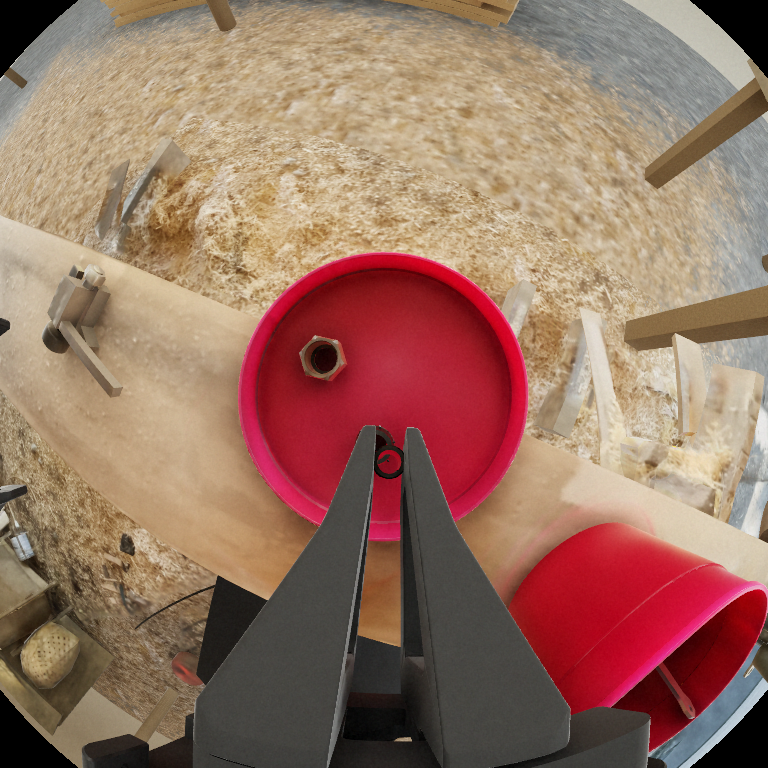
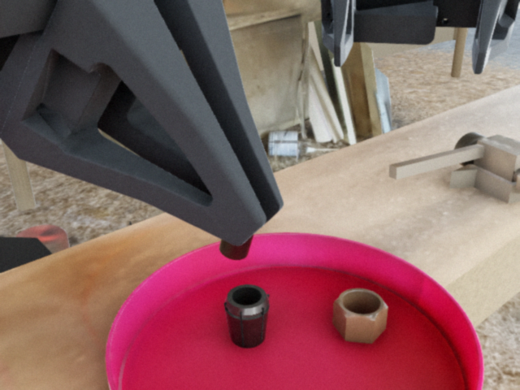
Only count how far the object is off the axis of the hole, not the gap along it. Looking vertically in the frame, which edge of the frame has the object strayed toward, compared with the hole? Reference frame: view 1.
The bottom edge
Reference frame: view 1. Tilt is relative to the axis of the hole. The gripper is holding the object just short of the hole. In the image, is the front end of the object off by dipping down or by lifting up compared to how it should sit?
down
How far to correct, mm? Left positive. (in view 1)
5.1 mm
